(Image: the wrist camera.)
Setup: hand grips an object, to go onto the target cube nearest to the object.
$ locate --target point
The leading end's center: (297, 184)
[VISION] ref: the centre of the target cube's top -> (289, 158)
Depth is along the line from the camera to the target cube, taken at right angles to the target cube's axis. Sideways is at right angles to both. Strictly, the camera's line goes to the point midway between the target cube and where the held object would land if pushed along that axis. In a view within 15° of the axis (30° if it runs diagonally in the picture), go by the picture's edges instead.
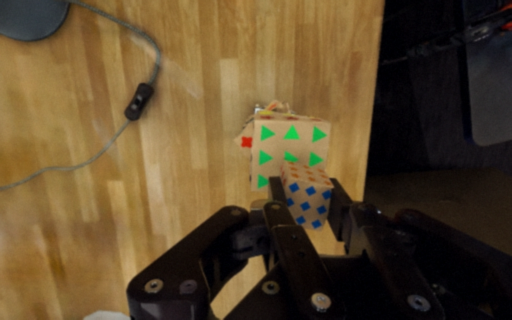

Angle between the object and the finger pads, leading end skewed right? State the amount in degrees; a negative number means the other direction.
0
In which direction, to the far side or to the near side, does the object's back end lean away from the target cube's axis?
far side
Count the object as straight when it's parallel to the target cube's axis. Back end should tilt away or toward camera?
toward
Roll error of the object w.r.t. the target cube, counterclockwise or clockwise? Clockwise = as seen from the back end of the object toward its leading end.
clockwise
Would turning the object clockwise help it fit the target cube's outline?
No.
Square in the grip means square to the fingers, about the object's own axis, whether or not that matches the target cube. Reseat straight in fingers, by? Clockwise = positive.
-13°
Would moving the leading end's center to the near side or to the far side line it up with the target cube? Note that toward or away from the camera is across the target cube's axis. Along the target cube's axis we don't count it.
near side
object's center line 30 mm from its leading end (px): (305, 205)
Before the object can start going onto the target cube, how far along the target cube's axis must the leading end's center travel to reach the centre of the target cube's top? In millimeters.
Unclear from this far: about 2 to 23 mm. A closer look would settle it.
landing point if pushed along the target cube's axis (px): (294, 176)
